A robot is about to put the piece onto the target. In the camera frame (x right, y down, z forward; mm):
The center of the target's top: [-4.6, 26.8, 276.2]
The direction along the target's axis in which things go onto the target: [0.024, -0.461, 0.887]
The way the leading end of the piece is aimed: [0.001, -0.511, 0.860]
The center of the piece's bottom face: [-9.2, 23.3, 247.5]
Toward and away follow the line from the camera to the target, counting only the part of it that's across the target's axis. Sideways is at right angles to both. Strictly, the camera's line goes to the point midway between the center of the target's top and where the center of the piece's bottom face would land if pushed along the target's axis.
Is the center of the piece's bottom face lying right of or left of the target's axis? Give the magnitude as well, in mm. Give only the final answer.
5 mm left

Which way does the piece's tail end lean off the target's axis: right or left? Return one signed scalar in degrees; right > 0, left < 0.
2

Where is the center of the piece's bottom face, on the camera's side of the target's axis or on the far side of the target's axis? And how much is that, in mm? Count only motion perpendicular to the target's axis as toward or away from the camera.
16 mm to the camera's side

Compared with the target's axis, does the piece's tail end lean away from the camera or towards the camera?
away
